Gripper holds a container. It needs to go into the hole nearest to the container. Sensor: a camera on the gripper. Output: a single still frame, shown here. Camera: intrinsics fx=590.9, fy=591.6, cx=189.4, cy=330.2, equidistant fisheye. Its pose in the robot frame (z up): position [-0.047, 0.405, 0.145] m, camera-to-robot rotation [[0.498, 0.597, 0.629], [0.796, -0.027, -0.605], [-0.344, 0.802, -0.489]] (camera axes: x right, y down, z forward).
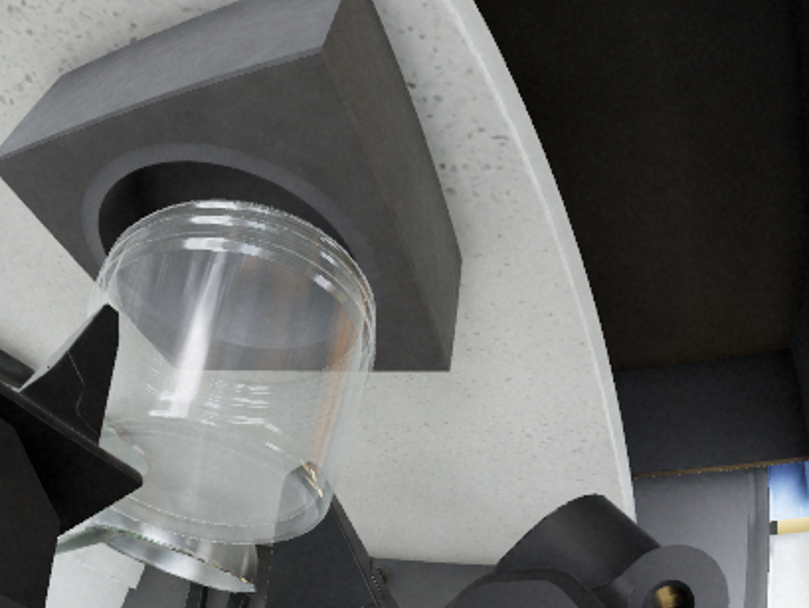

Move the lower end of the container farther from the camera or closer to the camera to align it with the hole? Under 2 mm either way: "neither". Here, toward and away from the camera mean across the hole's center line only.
Closer

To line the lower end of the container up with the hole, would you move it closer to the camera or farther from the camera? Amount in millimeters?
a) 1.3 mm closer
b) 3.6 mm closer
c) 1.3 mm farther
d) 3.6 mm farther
b

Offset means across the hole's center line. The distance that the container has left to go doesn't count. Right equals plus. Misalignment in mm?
8.1 mm

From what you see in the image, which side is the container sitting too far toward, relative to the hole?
The right

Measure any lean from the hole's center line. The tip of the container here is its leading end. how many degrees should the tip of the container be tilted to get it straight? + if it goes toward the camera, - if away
+9°

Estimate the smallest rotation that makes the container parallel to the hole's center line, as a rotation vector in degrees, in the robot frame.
[10, 3, 0]

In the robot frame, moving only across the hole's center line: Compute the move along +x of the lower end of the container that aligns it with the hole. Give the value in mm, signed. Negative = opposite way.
-8.0

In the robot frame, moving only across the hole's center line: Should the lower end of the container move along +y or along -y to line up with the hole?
-y

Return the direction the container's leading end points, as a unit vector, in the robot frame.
[0.05, -0.17, -0.98]

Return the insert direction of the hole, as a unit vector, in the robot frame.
[0.00, 0.00, -1.00]

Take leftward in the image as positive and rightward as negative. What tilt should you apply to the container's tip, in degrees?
-5°

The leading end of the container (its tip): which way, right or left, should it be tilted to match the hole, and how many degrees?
Right, 5°

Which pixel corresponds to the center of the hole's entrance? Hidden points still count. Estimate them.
(223, 269)

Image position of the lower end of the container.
(237, 305)

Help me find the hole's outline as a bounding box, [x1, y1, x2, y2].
[98, 161, 361, 349]

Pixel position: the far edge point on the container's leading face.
(208, 376)

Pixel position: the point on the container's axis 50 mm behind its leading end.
(201, 448)

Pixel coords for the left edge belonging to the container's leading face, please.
(110, 264)

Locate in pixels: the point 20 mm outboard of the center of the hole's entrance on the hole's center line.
(202, 320)

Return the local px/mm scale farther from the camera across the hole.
1.9

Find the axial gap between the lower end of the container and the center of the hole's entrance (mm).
8.4 mm

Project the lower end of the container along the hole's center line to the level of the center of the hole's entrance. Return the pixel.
(245, 285)
